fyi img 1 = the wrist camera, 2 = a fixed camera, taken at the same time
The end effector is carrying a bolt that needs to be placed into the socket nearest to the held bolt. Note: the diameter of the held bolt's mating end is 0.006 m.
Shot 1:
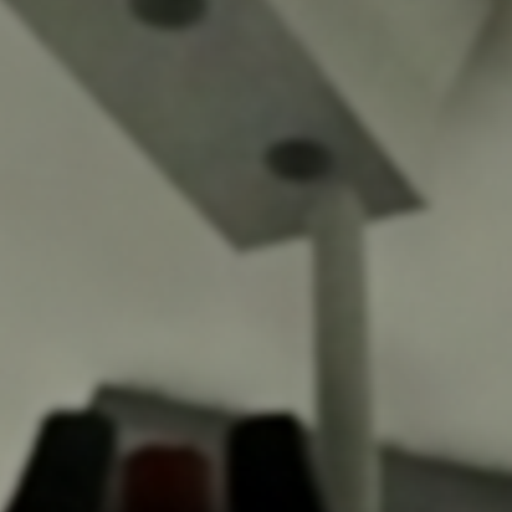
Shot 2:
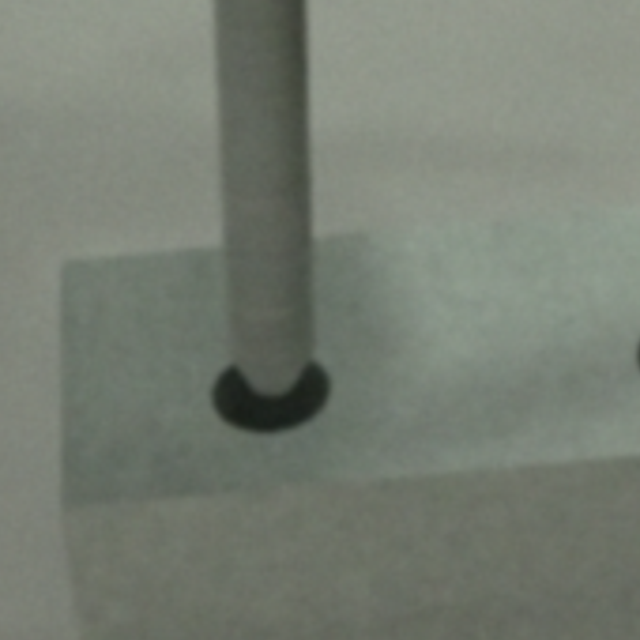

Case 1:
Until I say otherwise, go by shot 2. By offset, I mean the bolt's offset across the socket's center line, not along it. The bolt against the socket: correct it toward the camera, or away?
away
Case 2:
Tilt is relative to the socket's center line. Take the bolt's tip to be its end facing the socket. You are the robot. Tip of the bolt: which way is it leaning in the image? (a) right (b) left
b
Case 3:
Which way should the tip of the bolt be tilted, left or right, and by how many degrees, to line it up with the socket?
Right, 4 degrees
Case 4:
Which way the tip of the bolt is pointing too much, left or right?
It points too much to the left.
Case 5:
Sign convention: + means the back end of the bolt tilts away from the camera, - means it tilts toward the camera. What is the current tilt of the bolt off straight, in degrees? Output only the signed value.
-7
